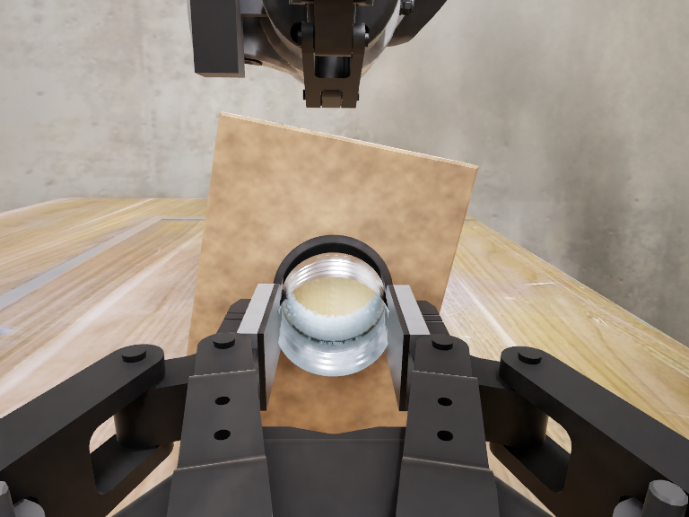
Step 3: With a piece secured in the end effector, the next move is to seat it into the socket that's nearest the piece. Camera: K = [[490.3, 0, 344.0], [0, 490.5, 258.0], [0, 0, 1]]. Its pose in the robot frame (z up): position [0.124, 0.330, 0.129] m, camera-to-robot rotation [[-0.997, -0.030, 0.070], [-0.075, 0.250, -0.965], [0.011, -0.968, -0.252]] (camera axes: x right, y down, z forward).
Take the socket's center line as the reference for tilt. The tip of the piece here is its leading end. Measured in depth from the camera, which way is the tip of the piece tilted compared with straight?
Toward the camera
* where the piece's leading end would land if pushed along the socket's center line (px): (333, 294)
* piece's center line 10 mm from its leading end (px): (333, 314)
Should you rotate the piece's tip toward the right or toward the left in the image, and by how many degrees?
Toward the left, 2°
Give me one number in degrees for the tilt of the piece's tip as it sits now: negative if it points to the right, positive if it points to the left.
-2°
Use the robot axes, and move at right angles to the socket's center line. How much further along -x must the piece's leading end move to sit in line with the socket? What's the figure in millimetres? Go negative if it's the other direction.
0.0
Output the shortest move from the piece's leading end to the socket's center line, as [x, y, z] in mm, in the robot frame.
[0.0, 0.0, 0.1]
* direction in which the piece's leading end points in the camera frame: [-0.02, -0.41, 0.91]
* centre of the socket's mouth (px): (333, 293)
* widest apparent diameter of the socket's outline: 105 px
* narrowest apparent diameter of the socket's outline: 99 px
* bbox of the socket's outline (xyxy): [280, 242, 385, 342]
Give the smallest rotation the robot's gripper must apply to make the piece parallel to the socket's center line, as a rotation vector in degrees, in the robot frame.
[10, 1, 1]
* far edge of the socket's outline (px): (336, 342)
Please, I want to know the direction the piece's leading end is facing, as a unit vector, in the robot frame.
[0.10, -0.98, 0.17]
